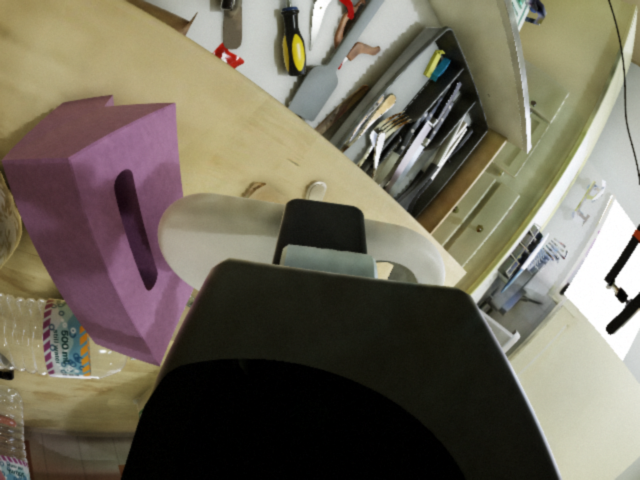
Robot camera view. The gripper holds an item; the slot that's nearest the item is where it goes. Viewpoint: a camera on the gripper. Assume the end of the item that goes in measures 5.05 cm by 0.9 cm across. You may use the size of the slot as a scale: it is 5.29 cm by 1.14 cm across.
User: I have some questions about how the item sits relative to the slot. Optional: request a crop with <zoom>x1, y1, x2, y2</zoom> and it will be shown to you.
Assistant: <zoom>80, 130, 310, 360</zoom>
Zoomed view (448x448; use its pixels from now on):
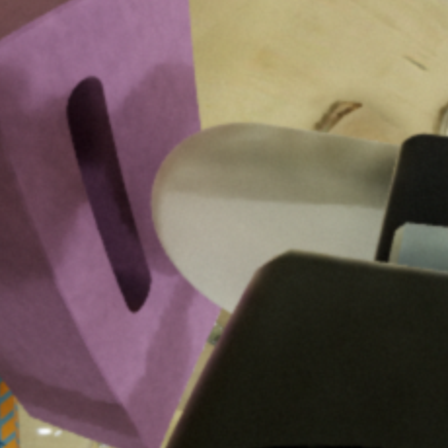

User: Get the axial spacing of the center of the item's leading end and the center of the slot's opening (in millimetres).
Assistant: 8 mm

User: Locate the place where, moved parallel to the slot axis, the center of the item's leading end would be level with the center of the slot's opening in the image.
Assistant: (125, 213)

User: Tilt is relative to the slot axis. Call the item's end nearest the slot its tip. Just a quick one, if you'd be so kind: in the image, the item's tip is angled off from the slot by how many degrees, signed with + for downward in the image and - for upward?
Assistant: -3°

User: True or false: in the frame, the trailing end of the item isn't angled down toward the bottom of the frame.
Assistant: False

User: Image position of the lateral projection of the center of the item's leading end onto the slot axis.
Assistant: (146, 214)

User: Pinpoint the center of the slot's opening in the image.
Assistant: (112, 208)

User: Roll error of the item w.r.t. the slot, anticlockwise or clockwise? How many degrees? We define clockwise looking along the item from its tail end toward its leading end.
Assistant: Anticlockwise, 6 degrees

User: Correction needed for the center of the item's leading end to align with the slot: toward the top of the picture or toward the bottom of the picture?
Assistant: Up

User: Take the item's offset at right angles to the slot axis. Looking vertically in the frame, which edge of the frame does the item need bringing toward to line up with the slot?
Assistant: The top edge

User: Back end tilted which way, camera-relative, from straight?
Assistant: Toward the camera.

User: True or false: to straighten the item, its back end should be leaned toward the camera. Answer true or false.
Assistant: false

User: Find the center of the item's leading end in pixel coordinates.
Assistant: (159, 219)

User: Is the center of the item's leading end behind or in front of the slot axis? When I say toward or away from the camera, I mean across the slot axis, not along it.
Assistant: Behind

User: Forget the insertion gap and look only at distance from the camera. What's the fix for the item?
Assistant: Move it toward the camera.
